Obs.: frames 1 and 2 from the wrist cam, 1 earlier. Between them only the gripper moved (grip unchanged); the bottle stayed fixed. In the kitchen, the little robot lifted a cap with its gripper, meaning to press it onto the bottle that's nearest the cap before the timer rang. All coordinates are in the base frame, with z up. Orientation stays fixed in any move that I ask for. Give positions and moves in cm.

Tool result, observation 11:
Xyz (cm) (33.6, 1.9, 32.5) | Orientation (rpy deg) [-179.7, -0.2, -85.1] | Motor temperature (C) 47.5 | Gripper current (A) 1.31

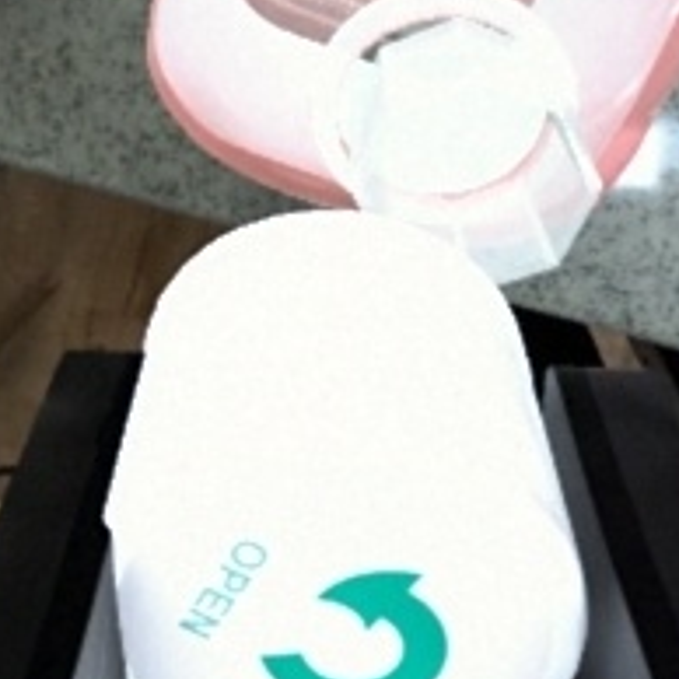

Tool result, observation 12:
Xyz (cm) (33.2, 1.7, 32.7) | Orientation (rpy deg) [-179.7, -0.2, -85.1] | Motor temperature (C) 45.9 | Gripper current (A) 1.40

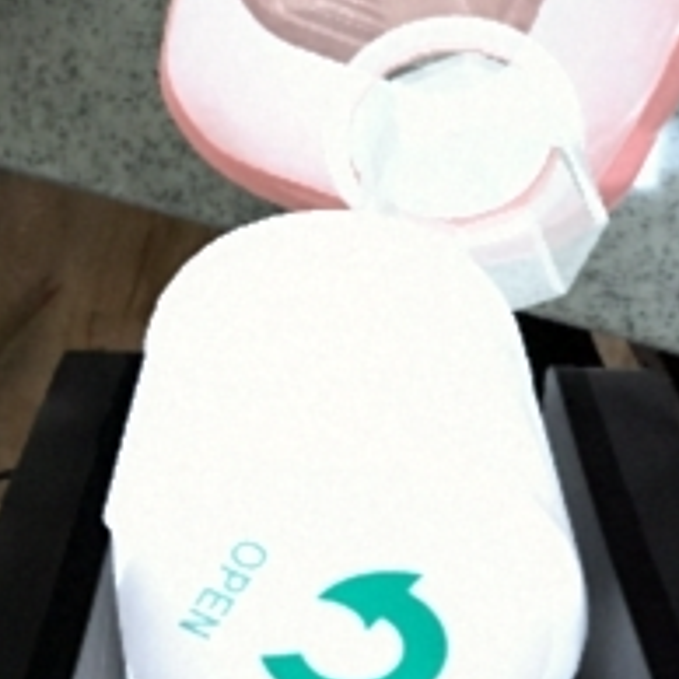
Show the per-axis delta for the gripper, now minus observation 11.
(-0.4, -0.2, 0.2)
